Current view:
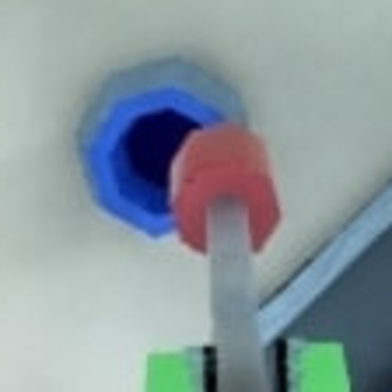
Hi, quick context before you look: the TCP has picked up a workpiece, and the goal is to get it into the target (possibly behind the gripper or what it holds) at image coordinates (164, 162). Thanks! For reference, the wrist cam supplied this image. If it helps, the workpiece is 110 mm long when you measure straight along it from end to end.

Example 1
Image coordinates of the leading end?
[223, 169]
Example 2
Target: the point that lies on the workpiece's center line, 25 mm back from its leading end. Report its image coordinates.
[227, 221]
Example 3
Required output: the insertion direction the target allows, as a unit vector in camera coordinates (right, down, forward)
[-0.15, -0.04, 0.99]
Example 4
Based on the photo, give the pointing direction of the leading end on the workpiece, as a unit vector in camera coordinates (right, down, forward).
[-0.13, -0.33, 0.93]
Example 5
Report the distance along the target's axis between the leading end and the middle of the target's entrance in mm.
Hard to tell when looking along the axis: roughly 8 to 37 mm. A side view would help.
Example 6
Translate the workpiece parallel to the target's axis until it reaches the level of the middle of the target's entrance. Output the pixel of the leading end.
[217, 159]
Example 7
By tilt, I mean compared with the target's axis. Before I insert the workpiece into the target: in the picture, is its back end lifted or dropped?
Dropped
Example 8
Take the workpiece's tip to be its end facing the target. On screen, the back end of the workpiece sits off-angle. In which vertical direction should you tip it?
Up
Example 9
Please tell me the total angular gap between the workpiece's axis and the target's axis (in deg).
17.2
